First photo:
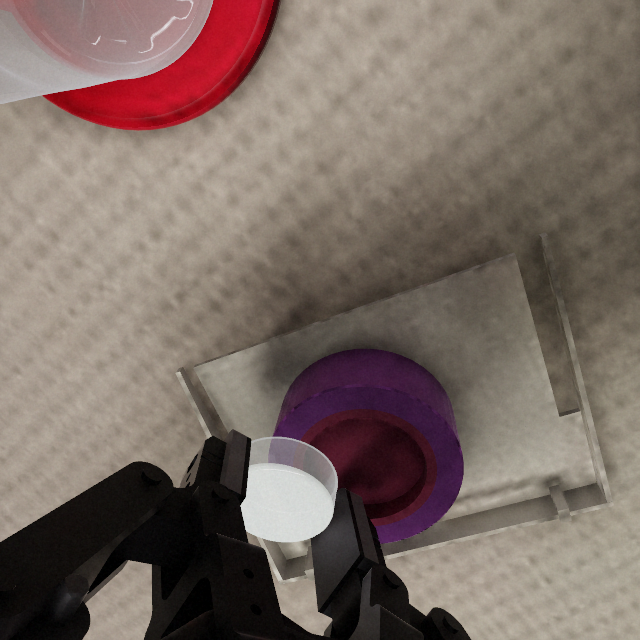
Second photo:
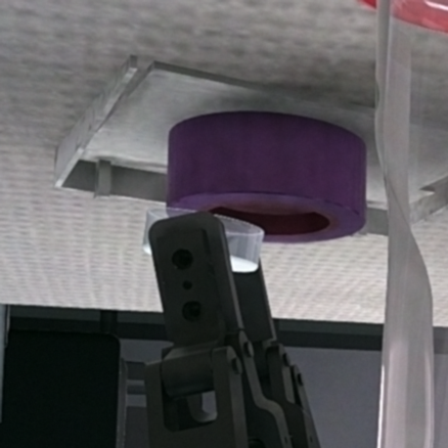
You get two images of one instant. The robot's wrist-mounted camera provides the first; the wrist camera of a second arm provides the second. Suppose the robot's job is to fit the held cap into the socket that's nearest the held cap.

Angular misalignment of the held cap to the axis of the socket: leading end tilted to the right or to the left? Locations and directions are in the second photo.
right
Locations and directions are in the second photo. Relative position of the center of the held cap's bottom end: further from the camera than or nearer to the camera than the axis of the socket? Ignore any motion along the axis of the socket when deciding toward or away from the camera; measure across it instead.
nearer
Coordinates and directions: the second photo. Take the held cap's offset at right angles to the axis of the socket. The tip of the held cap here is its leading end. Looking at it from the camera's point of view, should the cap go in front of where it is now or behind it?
behind
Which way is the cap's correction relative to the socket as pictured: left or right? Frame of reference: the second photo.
Right
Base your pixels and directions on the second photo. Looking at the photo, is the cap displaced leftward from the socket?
Yes
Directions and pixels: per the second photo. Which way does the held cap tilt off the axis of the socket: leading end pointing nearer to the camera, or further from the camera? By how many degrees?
6° nearer
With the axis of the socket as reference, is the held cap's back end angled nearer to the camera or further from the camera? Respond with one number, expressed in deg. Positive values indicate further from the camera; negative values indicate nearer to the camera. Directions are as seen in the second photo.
+6
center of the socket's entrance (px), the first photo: (364, 470)
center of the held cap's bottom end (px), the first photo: (283, 476)
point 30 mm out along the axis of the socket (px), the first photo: (361, 533)
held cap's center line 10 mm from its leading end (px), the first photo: (278, 500)
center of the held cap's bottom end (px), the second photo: (206, 221)
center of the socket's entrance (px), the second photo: (267, 220)
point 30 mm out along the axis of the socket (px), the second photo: (265, 304)
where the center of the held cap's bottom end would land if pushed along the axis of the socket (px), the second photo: (206, 202)
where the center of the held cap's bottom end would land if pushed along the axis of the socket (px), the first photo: (286, 464)
